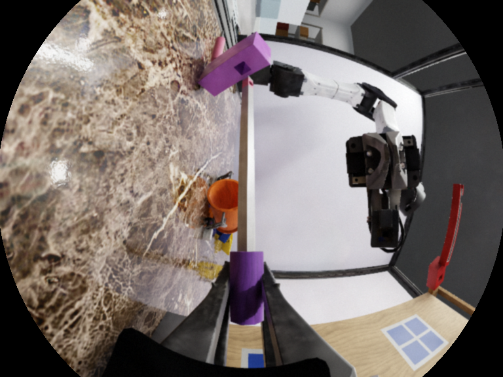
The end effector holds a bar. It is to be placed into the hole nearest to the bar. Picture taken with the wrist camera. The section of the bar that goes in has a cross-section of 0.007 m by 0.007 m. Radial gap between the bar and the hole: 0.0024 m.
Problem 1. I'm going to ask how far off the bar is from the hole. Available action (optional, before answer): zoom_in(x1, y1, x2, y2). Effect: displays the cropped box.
zoom_in(190, 20, 290, 120)
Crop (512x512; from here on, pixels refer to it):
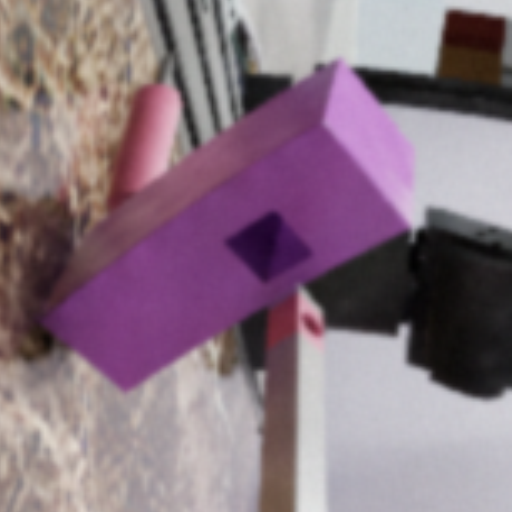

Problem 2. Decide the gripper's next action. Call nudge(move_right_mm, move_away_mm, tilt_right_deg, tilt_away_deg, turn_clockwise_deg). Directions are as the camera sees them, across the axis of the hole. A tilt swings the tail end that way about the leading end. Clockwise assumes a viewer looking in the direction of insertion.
nudge(-6.6, -7.1, -5, 1, 2)
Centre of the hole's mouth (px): (268, 247)
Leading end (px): (295, 291)
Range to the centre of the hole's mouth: 17.2 cm
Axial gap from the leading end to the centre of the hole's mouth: 2.2 mm
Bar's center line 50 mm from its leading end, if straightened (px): (259, 472)
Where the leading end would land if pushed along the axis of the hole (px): (297, 285)
